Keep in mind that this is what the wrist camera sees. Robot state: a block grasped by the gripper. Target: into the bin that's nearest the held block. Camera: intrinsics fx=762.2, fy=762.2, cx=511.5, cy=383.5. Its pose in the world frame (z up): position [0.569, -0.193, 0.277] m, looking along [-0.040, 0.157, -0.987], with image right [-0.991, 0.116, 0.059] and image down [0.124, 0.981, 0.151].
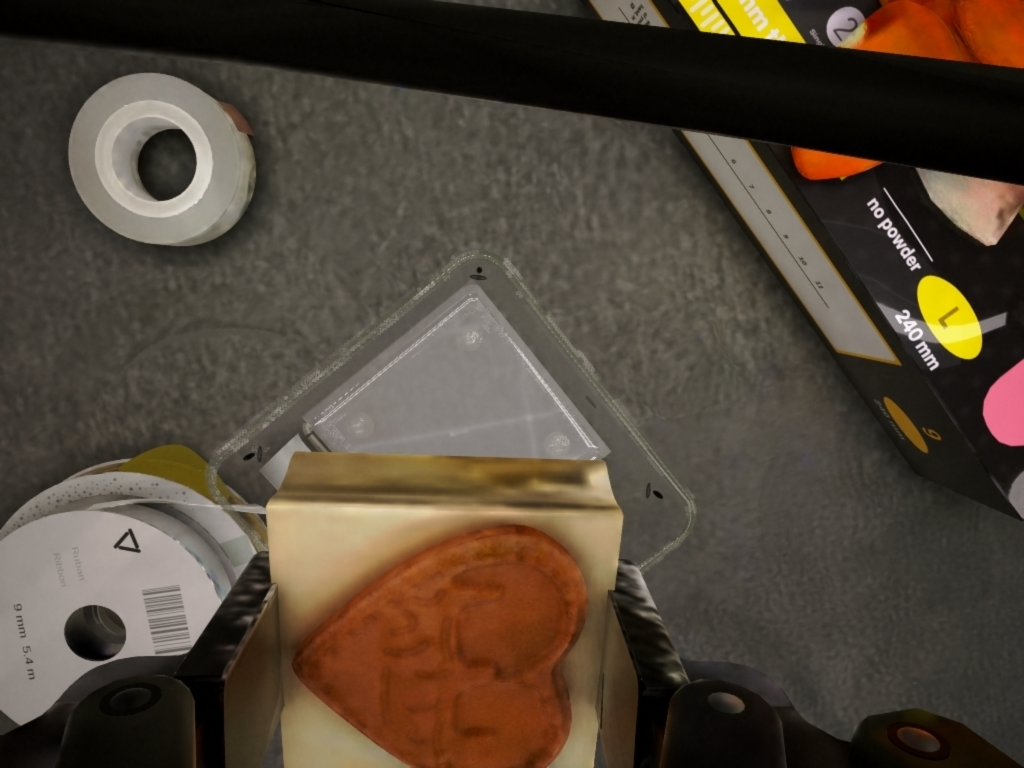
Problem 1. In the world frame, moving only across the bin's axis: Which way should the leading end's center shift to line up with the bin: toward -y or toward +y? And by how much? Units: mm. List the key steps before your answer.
Move to the right ≈ 1.2 mm, along [-0.98, 0.17, 0.00]
Move further from the camera ≈ 6.8 mm, along [0.17, 0.98, 0.00]
y: 1.2 × 0.17 + 6.8 × 0.98 = 6.9 mm
Answer: +y, 6.9 mm

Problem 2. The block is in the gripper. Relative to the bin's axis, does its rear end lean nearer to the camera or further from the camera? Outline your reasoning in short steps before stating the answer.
If it were straight, the block would be seen about 24° from end-on
It's seen about 36° from end-on
Its rear end leans 36 - 24 = 12° further from the camera, so its leading end points nearer to the camera
Answer: Further

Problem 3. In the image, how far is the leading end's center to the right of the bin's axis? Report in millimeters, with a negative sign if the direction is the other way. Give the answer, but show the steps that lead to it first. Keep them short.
Leading end at (447, 585), bin at (457, 498)
Gap along the axis ≈ 73.1 mm
Pushed straight in, it lands at (454, 473)
Its miss has a component of 4.3 px to the left
Scale that way ≈ 3.71 px/mm
Offset = 4.3 / 3.71 = 1.2 mm
Answer: -1.2

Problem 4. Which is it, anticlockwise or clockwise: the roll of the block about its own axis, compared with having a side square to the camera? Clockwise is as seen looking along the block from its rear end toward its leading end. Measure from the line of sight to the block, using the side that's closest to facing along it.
Anticlockwise

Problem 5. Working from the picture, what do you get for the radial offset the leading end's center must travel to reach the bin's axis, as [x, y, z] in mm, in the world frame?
[0.0, 6.9, 0.0]

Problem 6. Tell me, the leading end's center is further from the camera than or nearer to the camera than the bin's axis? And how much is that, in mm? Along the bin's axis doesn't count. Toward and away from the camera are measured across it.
Nearer, 6.8 mm

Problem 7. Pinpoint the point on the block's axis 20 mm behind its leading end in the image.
(442, 666)

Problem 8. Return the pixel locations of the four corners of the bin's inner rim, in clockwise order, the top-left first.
(203, 476), (484, 247), (699, 519), (433, 726)

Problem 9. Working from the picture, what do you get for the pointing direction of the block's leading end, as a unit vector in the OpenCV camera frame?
[-0.04, -0.36, 0.93]

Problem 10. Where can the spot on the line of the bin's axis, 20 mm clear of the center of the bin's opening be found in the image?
(456, 522)

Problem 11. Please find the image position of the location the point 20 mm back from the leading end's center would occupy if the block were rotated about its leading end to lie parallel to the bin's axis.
(444, 641)

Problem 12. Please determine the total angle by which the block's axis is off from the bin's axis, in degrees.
12°
